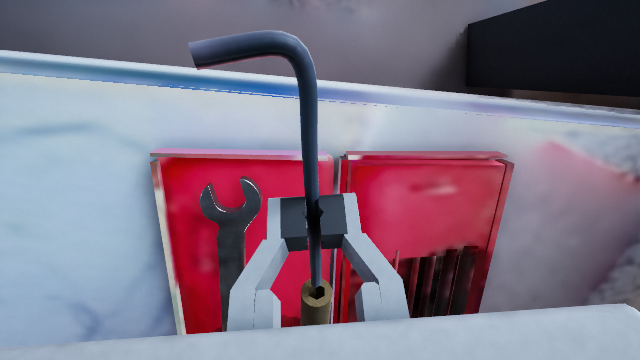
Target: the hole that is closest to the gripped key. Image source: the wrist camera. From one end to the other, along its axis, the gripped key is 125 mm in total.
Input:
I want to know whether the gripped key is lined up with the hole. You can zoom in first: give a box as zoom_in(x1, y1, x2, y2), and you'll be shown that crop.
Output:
zoom_in(260, 230, 360, 330)
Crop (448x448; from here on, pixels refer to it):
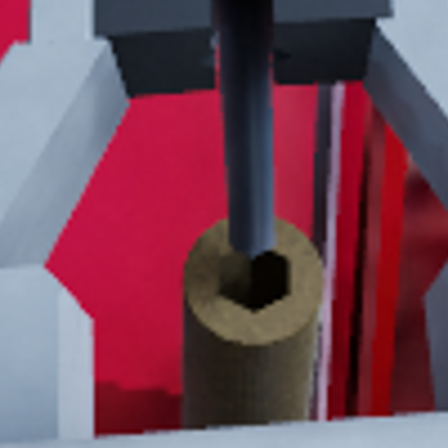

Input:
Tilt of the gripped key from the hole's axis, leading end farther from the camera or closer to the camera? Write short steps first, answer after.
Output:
If it were straight, the gripped key would be seen about 32° from end-on
It's seen about 30° from end-on
Its rear end leans 32 - 30 = 2° closer to the camera, so its leading end points farther from the camera
Answer: farther

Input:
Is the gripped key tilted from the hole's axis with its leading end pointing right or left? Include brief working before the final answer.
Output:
Leading end at (252, 234)
30 mm back along its center line: (243, 82)
If it were straight, that would be at (261, 75)
The difference has a component of 17.5 px left
At about 9.6 px/mm, that's 17.5 / 9.6 = 1.8 mm
Its rear end leans asin(1.8 / 30) = 3° that way, so its leading end points right
Answer: right

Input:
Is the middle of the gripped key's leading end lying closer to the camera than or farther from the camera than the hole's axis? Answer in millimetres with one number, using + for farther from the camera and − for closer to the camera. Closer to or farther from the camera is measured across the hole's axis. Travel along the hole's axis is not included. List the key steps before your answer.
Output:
Leading end at (252, 234), hole at (253, 276)
Gap along the axis ≈ 6.1 mm
Pushed straight in, it lands at (250, 262)
Its miss has a component of 13.8 px farther from the camera
Scale that way ≈ 7.6 px/mm
Offset = 13.8 / 7.6 = 1.8 mm
Answer: +1.8

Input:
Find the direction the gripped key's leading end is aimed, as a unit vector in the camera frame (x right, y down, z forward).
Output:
[0.02, 0.75, 0.66]

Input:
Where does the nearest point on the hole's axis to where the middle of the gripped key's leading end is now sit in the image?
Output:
(255, 248)
